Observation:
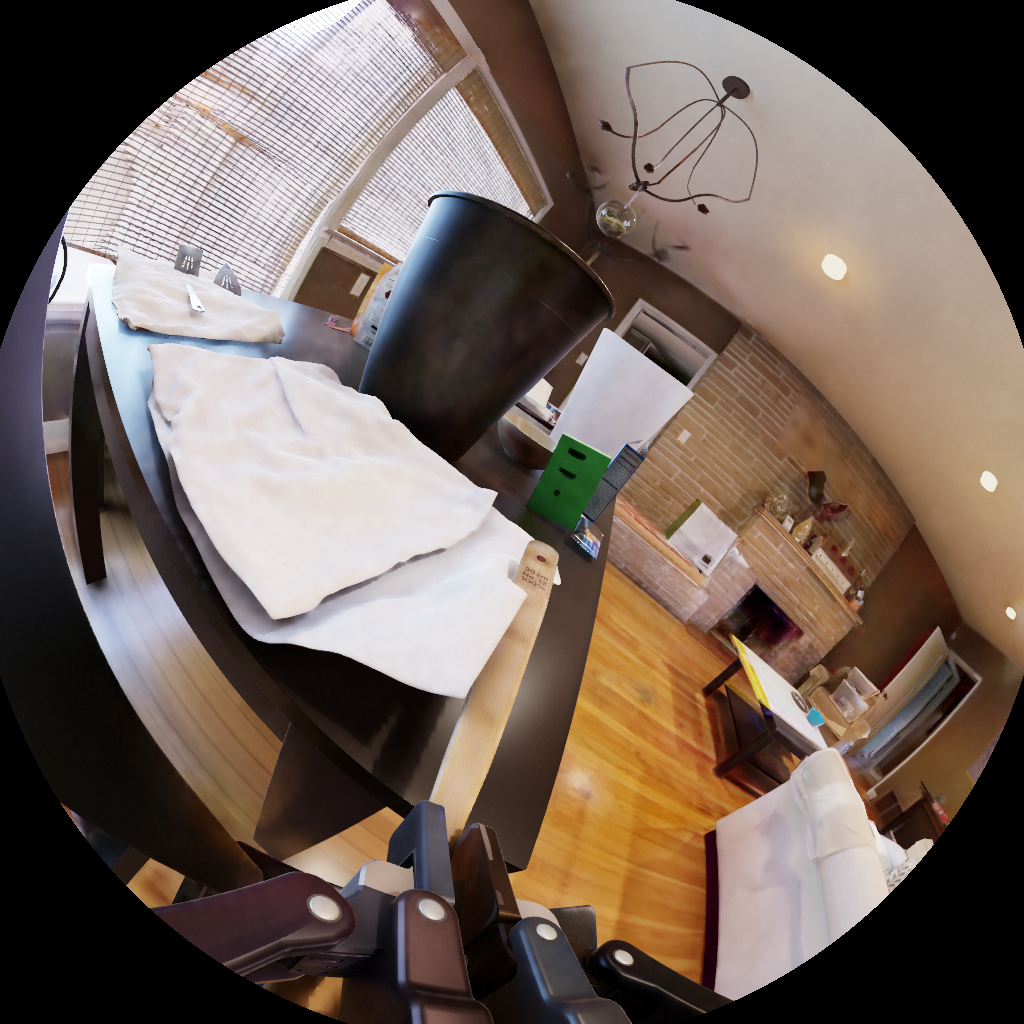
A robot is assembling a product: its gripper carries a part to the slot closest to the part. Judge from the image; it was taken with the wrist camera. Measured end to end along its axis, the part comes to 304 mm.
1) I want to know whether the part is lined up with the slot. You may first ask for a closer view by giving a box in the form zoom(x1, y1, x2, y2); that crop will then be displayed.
zoom(430, 460, 640, 670)
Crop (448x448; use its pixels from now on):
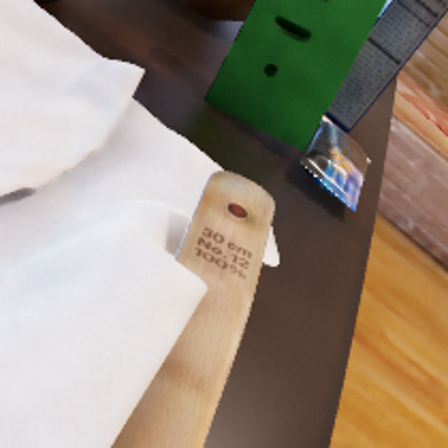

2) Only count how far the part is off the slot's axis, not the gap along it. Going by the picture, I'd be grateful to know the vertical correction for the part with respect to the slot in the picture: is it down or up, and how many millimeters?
Up, 5.2 mm

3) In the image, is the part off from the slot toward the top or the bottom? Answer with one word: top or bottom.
bottom

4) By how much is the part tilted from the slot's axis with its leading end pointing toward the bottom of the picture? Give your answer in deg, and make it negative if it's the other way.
-6

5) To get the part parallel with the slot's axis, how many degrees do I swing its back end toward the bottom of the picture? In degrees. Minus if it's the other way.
-6

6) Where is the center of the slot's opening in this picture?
x=291, y=30

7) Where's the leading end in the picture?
x=242, y=186

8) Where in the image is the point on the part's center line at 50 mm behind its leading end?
x=213, y=277

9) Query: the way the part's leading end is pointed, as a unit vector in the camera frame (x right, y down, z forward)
[0.22, -0.38, 0.90]

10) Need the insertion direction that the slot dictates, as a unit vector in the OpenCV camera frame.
[0.20, -0.28, 0.94]

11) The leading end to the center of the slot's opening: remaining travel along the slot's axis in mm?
Hard to tell when looking along the axis: probably 213 to 262 mm. A side view would settle it.

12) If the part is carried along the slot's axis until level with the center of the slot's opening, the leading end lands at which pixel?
x=289, y=38

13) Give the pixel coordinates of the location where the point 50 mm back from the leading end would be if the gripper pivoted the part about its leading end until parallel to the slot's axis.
x=218, y=258
